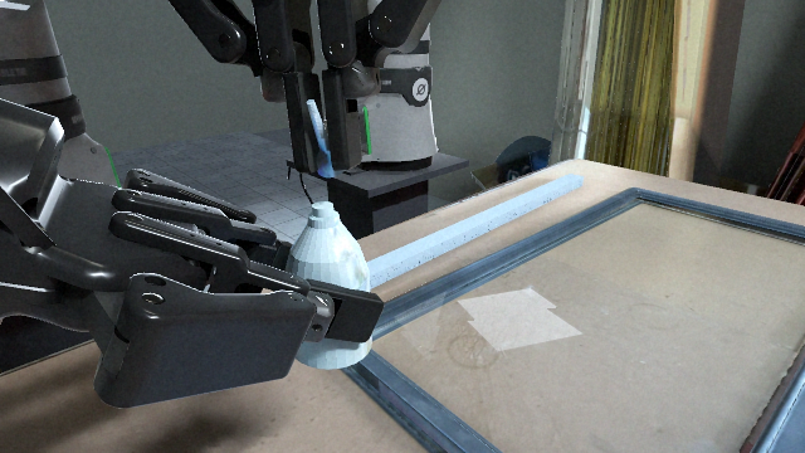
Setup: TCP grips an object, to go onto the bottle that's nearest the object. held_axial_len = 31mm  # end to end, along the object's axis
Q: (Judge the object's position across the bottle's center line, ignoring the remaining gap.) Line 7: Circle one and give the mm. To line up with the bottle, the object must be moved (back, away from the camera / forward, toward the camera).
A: Forward, toward the camera, 4.2 mm
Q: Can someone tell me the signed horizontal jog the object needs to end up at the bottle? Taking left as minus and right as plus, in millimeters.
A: -5.3 mm
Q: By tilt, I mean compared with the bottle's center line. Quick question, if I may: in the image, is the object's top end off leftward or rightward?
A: It is off 11.3° leftward.
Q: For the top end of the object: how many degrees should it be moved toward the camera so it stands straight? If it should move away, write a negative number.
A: -21.9°
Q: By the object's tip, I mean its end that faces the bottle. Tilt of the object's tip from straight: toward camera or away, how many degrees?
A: Away, 21.9°
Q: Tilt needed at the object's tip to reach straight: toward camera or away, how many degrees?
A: Toward, 21.9°
